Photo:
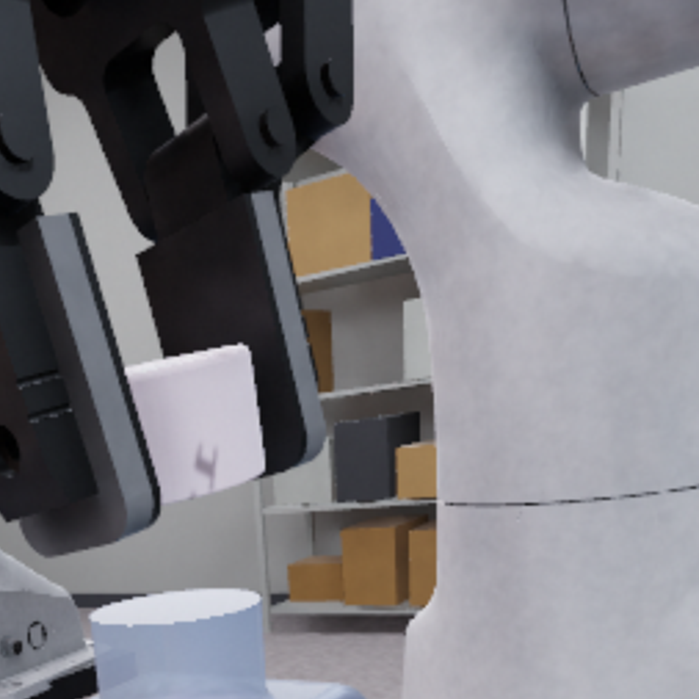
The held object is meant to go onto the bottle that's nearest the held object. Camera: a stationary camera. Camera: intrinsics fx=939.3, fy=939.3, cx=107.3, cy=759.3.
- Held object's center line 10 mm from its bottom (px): (146, 420)
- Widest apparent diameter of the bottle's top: 171 px
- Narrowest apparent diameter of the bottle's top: 31 px
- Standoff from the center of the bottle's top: 17 mm
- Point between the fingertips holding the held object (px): (174, 460)
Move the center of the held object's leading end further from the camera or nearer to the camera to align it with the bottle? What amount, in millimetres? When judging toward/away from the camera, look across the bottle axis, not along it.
Unclear from this view: probably between 10 mm nearer and 0 mm. I'd look again from closer, or from another side.
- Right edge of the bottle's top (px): (262, 595)
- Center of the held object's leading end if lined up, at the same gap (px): (163, 490)
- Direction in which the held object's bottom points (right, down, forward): [0.20, 0.90, 0.39]
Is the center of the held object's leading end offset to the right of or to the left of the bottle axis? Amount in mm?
Left, 1 mm
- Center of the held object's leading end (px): (158, 489)
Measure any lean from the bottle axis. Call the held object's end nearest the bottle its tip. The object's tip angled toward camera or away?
away
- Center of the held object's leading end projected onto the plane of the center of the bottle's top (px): (170, 601)
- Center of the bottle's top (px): (175, 606)
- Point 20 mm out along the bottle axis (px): (161, 469)
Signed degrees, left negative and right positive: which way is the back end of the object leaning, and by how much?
-4°
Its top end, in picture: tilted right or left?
left
